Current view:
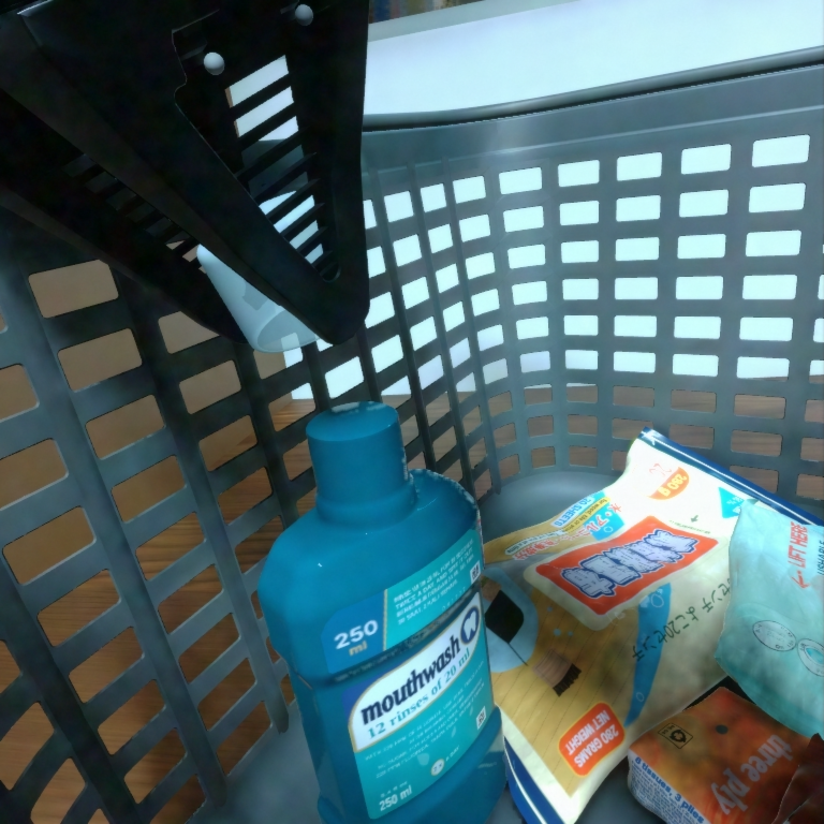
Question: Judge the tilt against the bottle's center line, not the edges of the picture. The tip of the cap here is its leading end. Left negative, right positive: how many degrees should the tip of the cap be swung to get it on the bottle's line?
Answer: -15°
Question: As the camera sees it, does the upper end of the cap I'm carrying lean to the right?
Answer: No
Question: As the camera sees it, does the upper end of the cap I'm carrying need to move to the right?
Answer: Yes
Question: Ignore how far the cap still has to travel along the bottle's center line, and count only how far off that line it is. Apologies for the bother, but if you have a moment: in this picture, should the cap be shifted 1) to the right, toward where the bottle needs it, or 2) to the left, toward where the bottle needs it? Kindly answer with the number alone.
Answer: 1
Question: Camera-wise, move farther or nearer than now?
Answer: Farther
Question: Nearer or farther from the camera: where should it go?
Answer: farther
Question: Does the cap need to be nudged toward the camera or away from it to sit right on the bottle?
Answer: Away from it
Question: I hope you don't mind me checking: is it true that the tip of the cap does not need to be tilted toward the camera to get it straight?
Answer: No
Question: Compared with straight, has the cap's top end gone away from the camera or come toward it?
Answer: Toward
